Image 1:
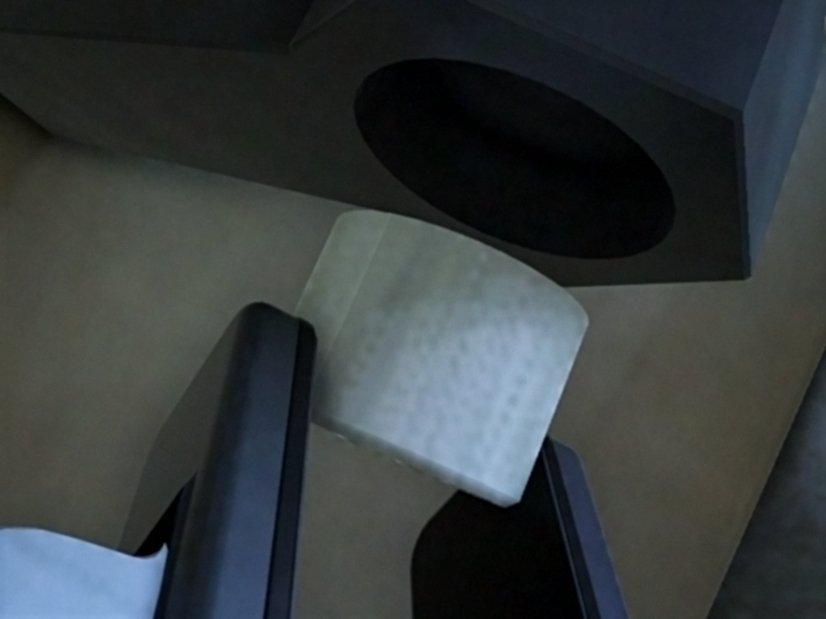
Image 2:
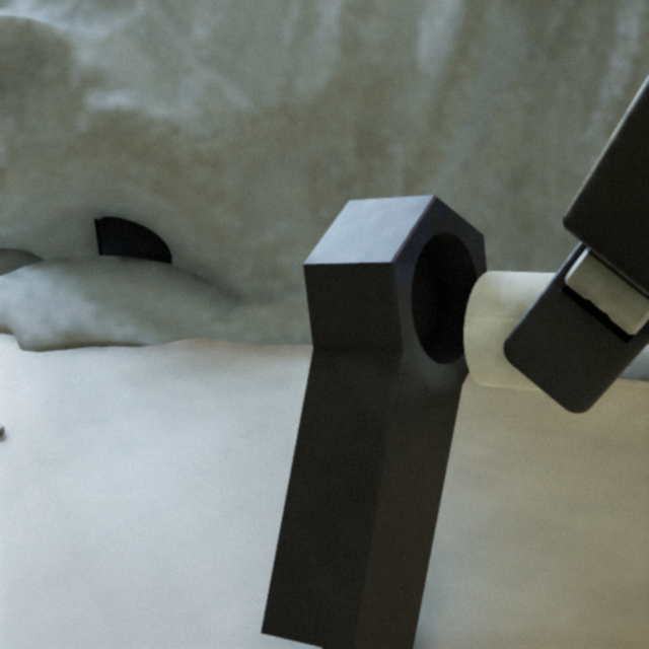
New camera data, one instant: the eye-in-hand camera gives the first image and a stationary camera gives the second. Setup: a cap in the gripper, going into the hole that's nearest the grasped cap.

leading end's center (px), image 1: (459, 276)
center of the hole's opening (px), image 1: (506, 173)
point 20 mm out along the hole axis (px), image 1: (415, 376)
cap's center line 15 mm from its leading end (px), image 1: (398, 419)
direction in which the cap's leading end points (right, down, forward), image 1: [0.39, -0.90, 0.19]
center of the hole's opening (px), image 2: (446, 298)
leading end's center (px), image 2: (488, 328)
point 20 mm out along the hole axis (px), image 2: (527, 298)
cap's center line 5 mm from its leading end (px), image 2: (509, 329)
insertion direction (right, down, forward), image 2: [-0.80, -0.01, 0.60]
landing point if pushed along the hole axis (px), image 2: (459, 328)
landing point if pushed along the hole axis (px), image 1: (488, 211)

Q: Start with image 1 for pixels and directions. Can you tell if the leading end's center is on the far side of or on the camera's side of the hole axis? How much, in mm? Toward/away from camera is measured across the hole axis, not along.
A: far side, 9.1 mm

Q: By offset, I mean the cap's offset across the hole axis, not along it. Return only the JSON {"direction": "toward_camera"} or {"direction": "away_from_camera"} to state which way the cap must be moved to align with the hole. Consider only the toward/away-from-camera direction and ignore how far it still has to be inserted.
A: {"direction": "toward_camera"}

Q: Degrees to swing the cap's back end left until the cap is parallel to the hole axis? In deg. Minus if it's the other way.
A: 1.0

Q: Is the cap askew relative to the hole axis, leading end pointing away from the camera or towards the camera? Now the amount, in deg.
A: towards, 4.4°

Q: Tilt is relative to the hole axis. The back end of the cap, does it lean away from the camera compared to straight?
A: Yes

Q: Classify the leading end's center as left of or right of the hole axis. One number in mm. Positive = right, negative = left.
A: -0.1
